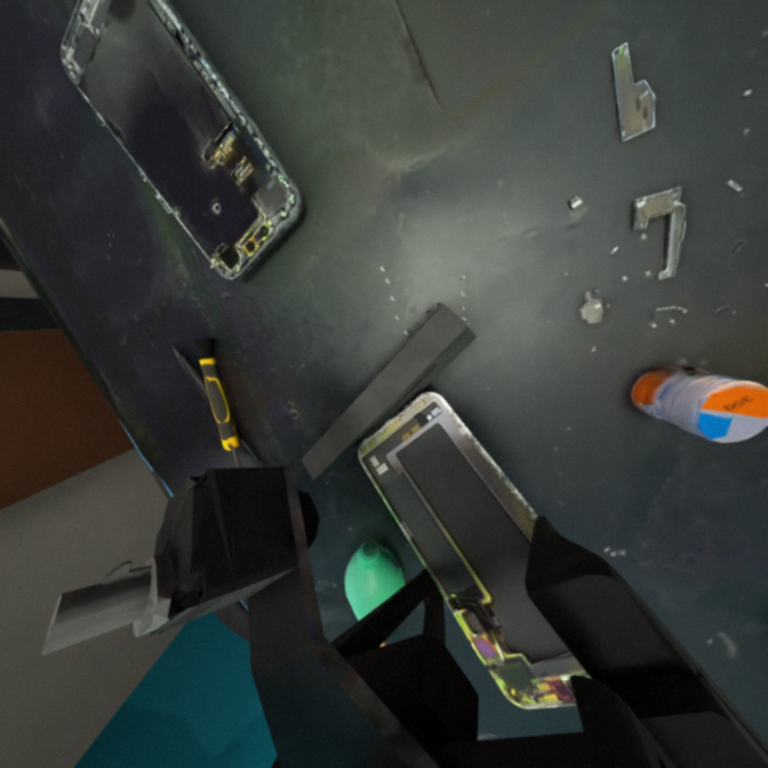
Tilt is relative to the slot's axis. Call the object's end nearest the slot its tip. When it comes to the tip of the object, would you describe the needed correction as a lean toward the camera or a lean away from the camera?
Away
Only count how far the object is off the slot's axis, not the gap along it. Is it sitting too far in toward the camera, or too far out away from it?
Too far out away from it
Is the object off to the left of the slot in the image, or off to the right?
It's off to the left.
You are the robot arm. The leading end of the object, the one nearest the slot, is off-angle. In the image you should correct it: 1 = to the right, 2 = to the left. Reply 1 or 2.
2
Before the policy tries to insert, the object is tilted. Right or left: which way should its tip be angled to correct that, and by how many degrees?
Left, 4 degrees
